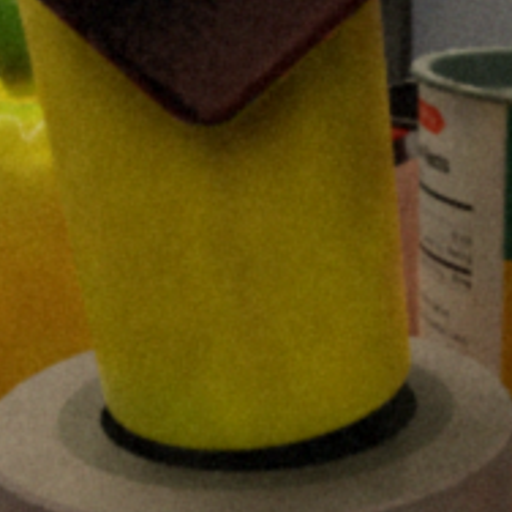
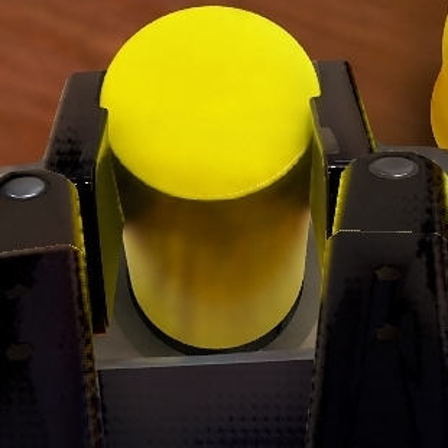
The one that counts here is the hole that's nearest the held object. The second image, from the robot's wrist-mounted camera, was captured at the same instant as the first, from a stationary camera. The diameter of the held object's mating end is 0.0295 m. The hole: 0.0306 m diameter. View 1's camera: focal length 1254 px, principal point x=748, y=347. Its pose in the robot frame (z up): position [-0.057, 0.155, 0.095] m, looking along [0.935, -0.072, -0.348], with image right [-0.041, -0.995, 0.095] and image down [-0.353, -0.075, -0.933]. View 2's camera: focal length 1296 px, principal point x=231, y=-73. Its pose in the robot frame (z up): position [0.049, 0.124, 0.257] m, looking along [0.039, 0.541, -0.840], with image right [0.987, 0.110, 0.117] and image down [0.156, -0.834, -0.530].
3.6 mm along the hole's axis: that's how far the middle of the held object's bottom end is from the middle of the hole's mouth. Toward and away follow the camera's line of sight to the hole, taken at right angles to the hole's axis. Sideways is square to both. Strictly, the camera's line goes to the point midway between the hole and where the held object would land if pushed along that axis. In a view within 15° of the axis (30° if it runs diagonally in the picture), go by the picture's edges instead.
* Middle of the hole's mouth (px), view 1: x=265, y=405
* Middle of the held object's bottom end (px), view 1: x=263, y=374
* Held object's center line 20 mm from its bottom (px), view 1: x=235, y=190
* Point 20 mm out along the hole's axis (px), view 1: x=257, y=217
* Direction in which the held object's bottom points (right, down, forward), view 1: [-0.05, 0.88, 0.47]
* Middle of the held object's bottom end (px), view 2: x=217, y=263
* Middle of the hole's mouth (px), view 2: x=215, y=269
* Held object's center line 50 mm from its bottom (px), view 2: x=210, y=125
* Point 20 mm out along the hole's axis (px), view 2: x=229, y=230
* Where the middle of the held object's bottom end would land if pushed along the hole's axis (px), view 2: x=214, y=269
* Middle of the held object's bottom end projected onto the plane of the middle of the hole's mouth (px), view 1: x=264, y=406

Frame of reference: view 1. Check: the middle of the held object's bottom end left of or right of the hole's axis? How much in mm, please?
0.0 mm

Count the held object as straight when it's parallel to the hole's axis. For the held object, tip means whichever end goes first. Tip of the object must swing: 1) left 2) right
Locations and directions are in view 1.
1

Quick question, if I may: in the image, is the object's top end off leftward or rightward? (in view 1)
It is off 5.2° leftward.

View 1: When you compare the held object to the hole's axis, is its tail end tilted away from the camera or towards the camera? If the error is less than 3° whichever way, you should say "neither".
Towards

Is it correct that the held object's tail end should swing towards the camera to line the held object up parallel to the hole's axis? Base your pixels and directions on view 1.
No
